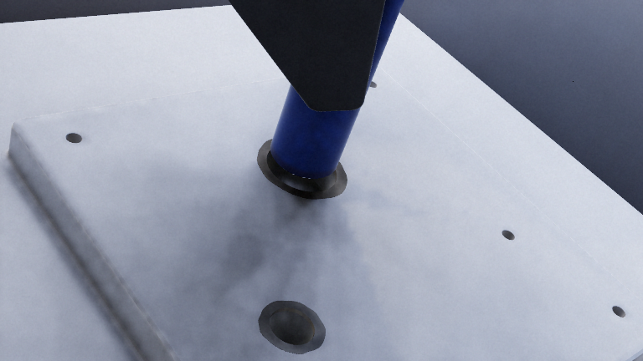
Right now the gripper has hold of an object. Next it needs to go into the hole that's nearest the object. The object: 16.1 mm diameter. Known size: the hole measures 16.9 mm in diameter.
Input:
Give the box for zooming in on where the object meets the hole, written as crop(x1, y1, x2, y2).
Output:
crop(230, 80, 380, 230)
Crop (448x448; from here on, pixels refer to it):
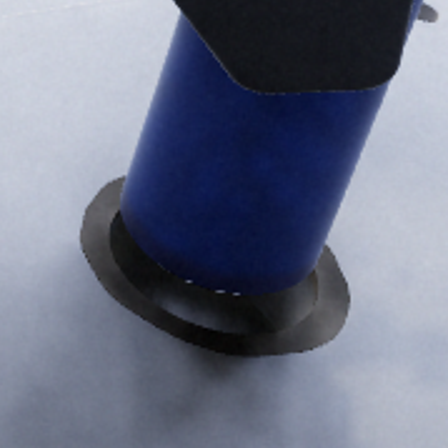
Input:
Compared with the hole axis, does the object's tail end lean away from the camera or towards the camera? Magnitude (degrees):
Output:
towards, 4 degrees
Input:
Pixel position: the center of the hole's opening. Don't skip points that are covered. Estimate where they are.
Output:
[214, 260]
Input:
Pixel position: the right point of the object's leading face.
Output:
[317, 263]
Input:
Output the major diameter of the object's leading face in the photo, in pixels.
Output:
208 px
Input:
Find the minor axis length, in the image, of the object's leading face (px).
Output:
130 px
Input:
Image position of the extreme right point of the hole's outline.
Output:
[317, 301]
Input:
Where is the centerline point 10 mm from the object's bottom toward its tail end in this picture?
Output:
[255, 128]
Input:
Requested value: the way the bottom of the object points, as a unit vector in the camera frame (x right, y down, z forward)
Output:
[-0.28, 0.71, 0.64]
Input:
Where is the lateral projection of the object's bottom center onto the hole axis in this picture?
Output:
[227, 228]
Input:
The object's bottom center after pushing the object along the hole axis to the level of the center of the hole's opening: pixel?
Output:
[207, 258]
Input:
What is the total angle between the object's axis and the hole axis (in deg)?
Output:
4 degrees
